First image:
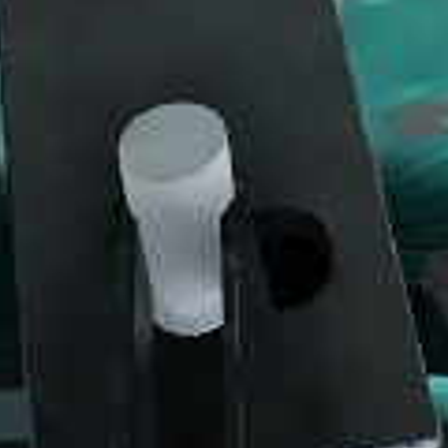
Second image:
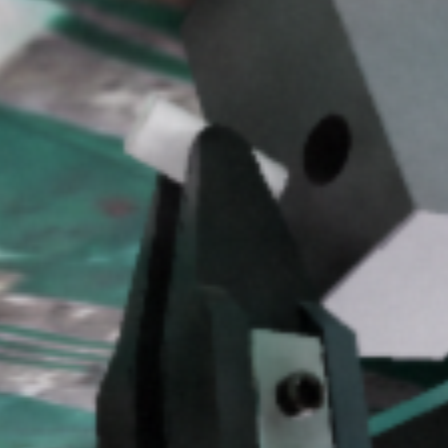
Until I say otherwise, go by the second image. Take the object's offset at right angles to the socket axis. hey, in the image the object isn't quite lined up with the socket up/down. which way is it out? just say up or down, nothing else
down
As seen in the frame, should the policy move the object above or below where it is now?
Above
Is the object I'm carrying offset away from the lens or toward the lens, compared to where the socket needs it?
It's offset away from the lens.
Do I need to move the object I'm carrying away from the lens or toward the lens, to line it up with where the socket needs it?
I need to move it toward the lens.
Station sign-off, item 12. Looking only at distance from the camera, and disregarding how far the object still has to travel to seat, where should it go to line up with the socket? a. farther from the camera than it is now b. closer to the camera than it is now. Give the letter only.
b
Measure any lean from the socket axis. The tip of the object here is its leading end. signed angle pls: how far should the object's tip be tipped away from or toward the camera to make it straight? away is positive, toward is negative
+17.0°
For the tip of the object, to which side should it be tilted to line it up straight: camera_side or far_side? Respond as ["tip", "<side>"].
["tip", "far_side"]
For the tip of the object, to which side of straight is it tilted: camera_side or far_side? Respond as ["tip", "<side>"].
["tip", "camera_side"]
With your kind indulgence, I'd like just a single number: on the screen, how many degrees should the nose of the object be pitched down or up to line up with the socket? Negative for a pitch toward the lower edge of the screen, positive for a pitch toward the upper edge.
+18.2°
